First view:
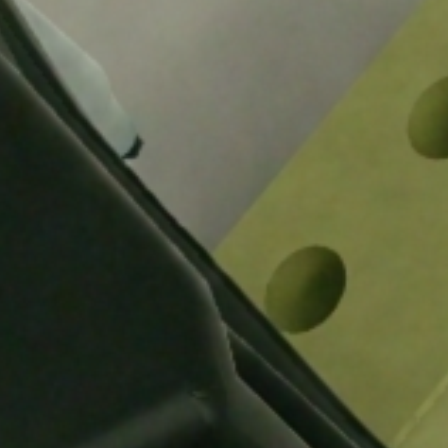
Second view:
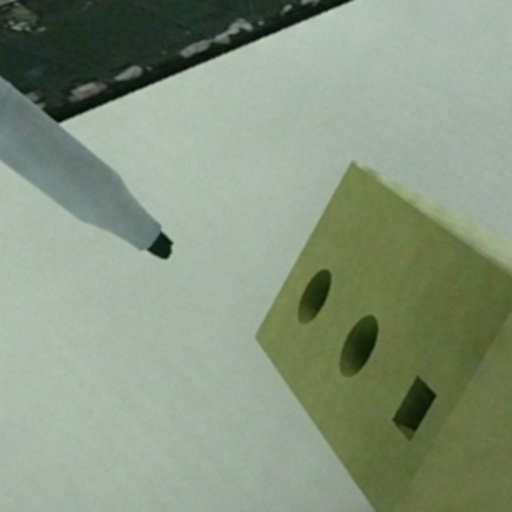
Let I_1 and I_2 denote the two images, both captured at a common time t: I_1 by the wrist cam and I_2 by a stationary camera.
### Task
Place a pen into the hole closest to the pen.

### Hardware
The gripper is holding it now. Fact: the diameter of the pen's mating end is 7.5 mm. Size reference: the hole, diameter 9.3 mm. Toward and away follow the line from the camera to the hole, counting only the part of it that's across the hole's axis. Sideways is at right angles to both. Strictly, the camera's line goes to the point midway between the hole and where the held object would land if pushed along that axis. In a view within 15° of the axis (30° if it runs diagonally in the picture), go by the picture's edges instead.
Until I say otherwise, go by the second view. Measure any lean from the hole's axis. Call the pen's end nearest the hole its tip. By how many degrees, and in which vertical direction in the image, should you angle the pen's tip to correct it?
12.4° up
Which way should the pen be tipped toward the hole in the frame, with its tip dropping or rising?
rising
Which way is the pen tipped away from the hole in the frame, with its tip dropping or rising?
dropping
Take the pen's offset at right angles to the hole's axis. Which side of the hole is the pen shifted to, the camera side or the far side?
The far side, 0.7 mm.
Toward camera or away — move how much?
0.7 mm toward the camera.
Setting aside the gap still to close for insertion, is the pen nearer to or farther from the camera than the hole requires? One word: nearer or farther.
farther
